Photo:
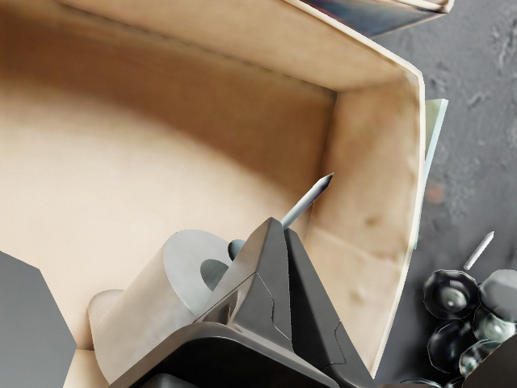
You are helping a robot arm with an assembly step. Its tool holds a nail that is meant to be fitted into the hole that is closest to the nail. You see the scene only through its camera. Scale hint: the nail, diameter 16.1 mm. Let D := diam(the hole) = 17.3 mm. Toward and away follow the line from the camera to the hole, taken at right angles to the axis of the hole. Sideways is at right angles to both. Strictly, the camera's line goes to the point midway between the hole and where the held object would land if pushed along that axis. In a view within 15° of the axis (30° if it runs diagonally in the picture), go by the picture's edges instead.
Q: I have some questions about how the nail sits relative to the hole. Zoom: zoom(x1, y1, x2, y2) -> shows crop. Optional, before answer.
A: zoom(130, 120, 350, 340)
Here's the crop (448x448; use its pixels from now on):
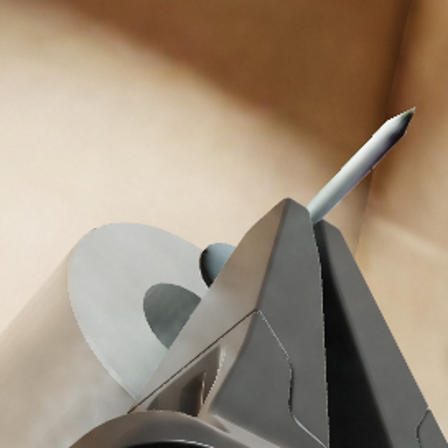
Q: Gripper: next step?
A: Shift the nail 2 mm to the left. Then guide it straight in.
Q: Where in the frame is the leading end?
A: (237, 289)
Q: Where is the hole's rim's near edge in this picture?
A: (165, 348)
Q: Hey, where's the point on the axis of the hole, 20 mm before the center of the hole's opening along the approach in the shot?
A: (265, 244)
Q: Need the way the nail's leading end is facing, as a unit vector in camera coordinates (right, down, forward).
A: [-0.61, 0.68, 0.40]
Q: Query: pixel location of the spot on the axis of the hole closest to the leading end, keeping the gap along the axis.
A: (230, 281)
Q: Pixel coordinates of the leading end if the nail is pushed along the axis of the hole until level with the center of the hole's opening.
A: (195, 333)
